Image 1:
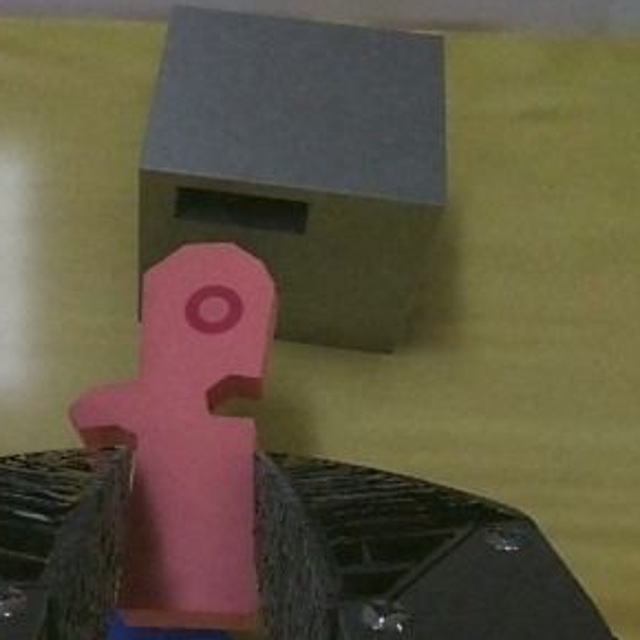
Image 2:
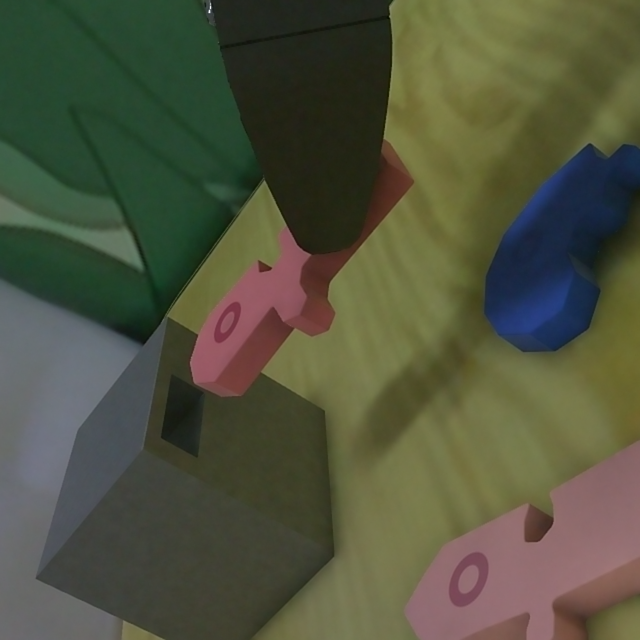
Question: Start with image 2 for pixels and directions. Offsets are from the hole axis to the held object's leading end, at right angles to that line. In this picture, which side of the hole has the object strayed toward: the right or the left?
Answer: It has strayed toward the left.
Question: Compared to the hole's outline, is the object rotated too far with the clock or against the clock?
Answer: against
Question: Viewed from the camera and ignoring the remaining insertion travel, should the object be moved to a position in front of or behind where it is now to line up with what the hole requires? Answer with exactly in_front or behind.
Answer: behind
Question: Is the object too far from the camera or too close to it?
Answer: Too close to the camera, by 4.8 mm.
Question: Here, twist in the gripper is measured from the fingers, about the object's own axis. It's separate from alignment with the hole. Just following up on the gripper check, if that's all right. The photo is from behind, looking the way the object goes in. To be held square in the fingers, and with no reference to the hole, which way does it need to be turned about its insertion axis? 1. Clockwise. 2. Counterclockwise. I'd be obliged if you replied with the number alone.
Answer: 1
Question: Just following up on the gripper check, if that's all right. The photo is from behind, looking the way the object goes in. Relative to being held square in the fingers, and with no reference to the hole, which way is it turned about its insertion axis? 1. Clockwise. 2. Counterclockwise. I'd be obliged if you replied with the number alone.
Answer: 2
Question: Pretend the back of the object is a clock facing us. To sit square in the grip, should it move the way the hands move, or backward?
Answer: It should move the way the hands move, 8°.
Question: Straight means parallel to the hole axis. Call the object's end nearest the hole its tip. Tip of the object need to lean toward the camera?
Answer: No
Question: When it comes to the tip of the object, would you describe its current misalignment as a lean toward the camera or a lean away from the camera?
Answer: Toward
